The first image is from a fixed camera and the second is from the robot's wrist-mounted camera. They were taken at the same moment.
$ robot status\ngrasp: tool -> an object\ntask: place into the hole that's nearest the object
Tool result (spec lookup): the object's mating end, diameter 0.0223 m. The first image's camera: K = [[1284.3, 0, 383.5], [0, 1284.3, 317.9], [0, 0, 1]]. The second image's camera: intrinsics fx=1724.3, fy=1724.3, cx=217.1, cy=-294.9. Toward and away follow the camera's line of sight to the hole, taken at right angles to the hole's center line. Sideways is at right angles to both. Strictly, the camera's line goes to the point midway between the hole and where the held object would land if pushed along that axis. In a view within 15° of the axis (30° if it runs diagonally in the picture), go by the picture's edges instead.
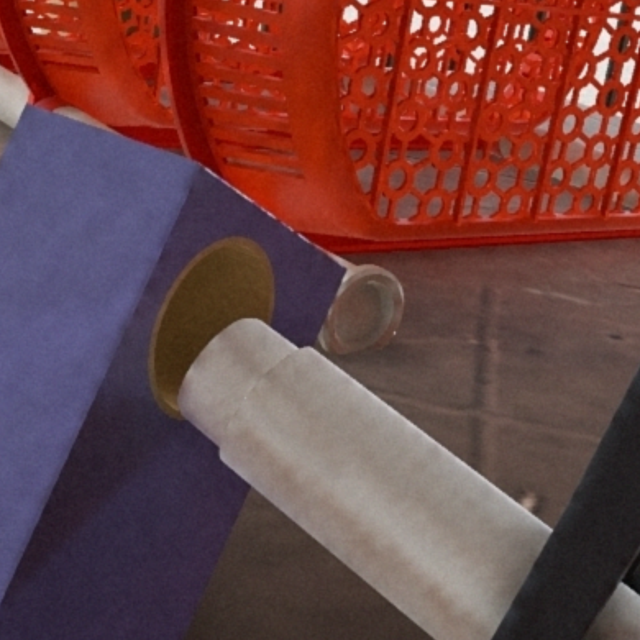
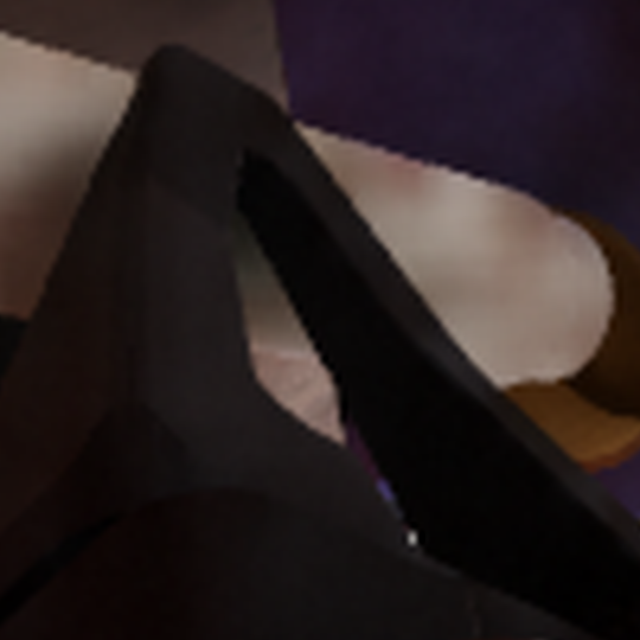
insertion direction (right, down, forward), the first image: [-0.83, -0.32, 0.46]
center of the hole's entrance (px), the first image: (214, 329)
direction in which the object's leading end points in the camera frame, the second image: [0.69, 0.35, 0.64]
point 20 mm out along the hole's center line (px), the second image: (496, 359)
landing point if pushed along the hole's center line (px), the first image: (196, 355)

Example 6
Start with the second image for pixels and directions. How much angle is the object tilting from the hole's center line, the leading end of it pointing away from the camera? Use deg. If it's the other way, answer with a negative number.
-10

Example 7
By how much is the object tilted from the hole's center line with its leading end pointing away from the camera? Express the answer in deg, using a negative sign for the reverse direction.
-10
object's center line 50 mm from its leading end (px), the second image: (271, 234)
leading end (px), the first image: (217, 364)
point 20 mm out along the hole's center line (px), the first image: (316, 371)

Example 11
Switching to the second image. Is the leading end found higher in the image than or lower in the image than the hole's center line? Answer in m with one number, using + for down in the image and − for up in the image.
-0.005

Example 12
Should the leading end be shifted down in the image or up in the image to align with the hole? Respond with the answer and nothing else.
down
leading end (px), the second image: (547, 297)
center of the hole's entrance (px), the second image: (556, 337)
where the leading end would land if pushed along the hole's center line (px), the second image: (559, 293)

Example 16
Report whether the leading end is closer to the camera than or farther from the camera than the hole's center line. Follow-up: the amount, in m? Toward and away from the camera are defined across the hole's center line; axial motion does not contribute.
closer, 0.002 m

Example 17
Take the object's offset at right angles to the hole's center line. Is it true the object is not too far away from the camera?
Yes
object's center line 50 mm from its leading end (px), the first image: (471, 566)

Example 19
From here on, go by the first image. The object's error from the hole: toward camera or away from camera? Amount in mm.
Toward camera, 2 mm.

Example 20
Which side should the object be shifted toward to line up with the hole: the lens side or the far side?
the far side

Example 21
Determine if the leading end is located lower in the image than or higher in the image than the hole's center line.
lower

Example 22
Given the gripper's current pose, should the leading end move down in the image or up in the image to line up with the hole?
up

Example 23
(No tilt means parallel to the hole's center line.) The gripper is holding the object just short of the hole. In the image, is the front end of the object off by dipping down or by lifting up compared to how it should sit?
up

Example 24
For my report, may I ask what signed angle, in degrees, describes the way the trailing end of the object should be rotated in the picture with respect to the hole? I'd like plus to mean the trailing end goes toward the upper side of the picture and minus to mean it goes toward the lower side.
+14°
